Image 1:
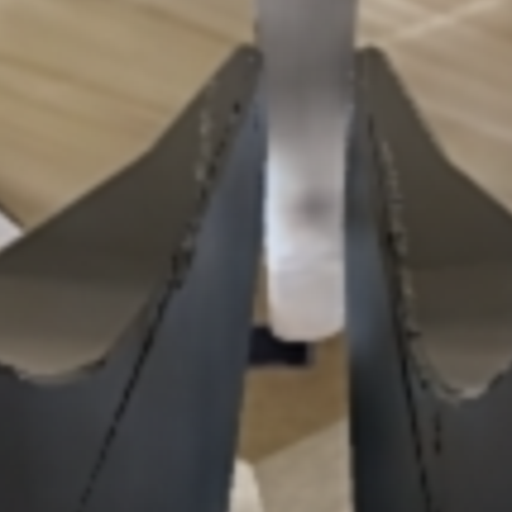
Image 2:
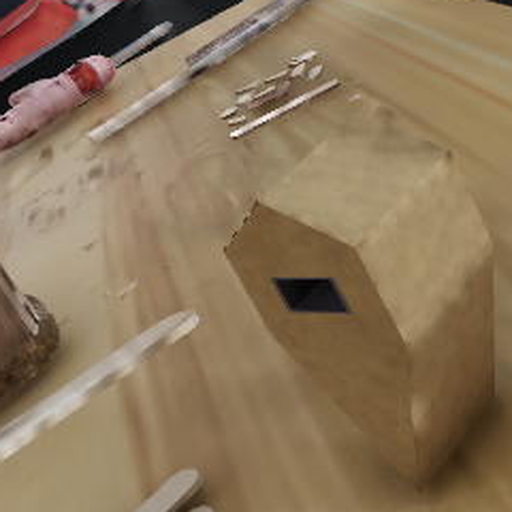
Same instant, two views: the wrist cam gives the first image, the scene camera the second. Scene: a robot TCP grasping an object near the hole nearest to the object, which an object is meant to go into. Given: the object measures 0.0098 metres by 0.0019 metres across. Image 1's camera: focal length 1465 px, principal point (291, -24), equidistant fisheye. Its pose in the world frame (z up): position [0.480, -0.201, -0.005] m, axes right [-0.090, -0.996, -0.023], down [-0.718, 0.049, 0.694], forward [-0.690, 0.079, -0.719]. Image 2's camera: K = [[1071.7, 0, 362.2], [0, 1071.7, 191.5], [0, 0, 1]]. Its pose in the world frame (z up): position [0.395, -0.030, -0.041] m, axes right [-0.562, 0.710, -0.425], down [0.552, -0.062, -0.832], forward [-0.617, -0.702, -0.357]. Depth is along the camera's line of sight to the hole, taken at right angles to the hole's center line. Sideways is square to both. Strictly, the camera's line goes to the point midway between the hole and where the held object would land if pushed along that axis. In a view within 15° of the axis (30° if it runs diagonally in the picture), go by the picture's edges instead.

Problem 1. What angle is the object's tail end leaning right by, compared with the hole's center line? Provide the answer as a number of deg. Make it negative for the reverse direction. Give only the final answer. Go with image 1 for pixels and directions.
3
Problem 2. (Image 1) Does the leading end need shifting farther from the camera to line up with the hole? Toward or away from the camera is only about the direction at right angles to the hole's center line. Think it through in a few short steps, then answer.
Image 1: leading end at (306, 336), hole at (257, 346)
Image 2: leading end at (192, 313), hole at (310, 295)
Let g be the gap along the axis, d the offset away from image 1's camera, and s the offset to the right in image 1
s ≈ 7.3 mm
In image 1 it looks 0.0 mm out along the axis: 0.53 g + 0.85 d - 0.03 s = 0.0
In image 2 it looks 16.6 mm out along the axis: 0.85 g + 0.17 d + 0.5 s = 16.6
Solving: g = 17.3 mm, d = -10.6 mm
So: Yes
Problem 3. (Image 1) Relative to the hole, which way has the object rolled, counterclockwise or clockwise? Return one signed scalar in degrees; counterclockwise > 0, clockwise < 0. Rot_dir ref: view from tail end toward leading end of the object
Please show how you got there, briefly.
Across its leading end, its midline runs from (281, 338) to (332, 334)
Matched to the hole, that would run from (281, 335) to (332, 336)
So it's rolled about 6° counterclockwise
So: 6
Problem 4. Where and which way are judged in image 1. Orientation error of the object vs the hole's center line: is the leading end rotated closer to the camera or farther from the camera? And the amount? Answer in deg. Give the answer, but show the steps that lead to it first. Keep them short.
Leading end at (306, 336)
50 mm back along its center line: (306, 144)
If it were straight, that would be at (270, 101)
The difference has a component of 45.4 px closer to the camera
At about 6.81 px/mm, that's 45.4 / 6.81 = 6.7 mm
Its tail end leans asin(6.7 / 50) = 8° that way, so its leading end points farther from the camera
So: 8° farther
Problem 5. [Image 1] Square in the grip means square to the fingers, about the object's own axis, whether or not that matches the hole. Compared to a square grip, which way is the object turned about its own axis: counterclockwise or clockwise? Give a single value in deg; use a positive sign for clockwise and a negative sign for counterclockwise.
-8
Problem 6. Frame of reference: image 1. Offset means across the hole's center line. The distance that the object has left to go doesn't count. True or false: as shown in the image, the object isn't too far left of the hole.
True
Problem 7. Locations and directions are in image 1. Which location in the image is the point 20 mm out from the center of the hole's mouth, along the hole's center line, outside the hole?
(241, 273)
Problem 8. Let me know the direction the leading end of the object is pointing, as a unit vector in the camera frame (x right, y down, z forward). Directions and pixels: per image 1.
[0.01, 0.63, 0.78]
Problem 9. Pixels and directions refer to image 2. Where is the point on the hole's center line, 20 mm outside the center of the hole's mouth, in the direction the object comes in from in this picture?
(240, 366)
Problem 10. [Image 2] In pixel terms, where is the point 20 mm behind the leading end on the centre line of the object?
(100, 376)
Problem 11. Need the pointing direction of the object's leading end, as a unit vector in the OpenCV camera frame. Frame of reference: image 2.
[0.66, -0.45, 0.60]
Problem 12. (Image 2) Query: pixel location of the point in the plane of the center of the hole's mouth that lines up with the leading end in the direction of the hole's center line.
(254, 255)
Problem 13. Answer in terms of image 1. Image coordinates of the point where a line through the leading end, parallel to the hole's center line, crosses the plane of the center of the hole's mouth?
(316, 397)
